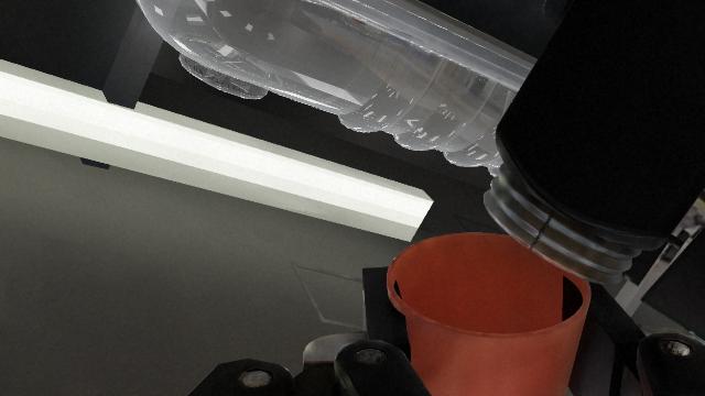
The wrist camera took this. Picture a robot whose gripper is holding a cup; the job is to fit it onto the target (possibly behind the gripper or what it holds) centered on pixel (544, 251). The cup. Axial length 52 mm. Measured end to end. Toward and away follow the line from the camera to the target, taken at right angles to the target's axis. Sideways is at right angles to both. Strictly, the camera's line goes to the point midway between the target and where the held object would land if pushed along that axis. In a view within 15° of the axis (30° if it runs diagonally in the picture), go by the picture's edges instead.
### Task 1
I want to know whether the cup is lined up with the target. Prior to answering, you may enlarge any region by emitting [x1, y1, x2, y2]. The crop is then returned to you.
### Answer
[290, 56, 630, 396]
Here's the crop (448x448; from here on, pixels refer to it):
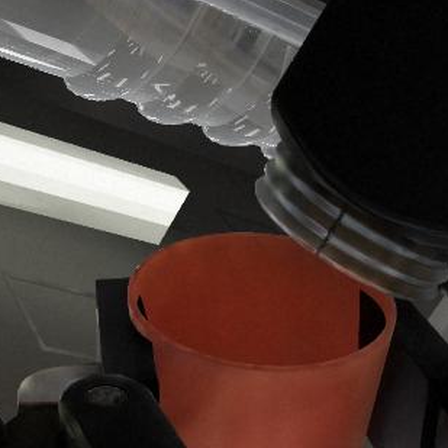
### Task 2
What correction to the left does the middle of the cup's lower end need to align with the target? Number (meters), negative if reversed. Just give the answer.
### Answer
-0.0067
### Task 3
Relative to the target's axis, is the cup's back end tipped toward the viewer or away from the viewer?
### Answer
Away
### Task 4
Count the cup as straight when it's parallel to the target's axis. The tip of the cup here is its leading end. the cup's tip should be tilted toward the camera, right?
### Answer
no
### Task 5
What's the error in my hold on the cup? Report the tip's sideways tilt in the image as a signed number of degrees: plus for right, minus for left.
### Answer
-24°
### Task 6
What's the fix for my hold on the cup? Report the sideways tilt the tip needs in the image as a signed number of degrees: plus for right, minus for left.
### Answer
24°
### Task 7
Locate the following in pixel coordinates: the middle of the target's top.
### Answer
(334, 257)
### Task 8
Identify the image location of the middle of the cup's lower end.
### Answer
(259, 289)
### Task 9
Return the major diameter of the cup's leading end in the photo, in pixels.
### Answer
271 px
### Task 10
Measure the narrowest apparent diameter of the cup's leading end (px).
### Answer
134 px
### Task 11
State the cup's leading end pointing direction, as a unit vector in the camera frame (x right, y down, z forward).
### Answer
[-0.02, -0.91, -0.40]
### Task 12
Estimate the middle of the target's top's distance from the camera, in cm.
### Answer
15.1 cm
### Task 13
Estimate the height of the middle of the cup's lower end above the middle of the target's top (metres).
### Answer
0.0099 m
